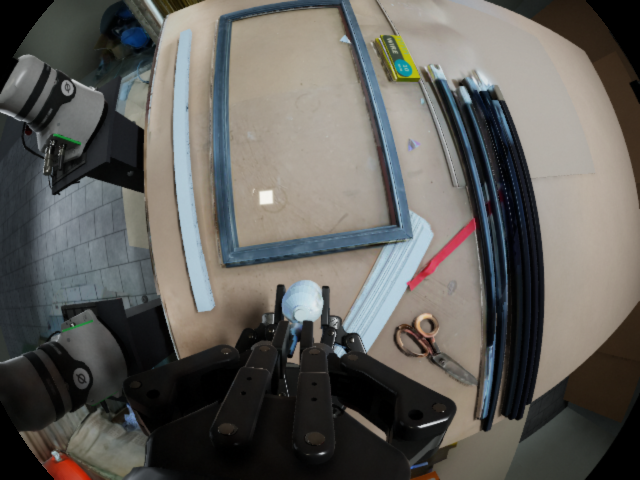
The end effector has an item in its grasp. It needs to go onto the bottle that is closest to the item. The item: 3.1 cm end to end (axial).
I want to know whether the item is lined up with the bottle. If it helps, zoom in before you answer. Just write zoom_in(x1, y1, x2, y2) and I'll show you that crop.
zoom_in(240, 290, 340, 390)
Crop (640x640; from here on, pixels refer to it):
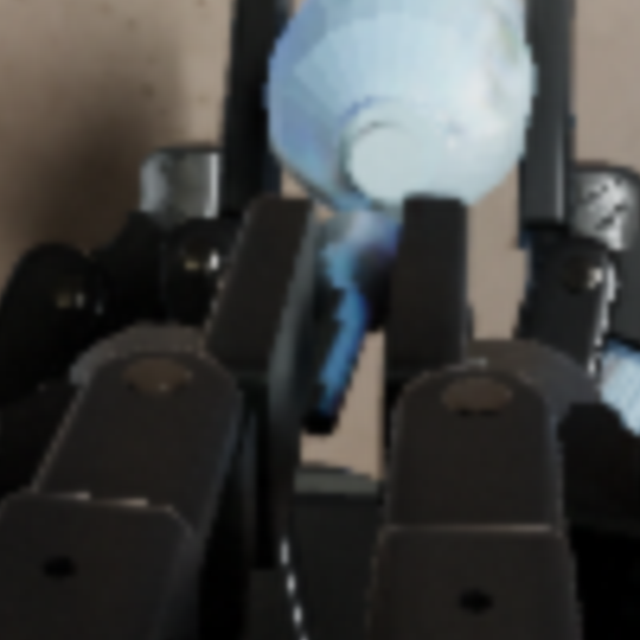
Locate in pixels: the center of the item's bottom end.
[360, 265]
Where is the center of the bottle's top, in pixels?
[386, 163]
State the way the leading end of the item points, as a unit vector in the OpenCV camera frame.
[0.03, -0.09, 1.00]
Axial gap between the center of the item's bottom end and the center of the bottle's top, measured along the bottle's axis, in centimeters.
Hard to tell from this far: roughly 1.40 to 3.50 cm. A closer look would settle it.
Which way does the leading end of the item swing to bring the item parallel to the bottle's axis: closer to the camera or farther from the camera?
Farther
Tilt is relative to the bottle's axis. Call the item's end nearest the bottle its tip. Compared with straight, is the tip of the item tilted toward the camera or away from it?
The tip is tilted 7° toward the camera.
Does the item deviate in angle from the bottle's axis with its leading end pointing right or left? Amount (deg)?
1° right
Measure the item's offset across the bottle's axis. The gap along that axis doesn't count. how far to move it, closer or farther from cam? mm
closer, 3.9 mm
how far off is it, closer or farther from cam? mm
farther, 3.9 mm
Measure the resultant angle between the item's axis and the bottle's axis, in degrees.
7
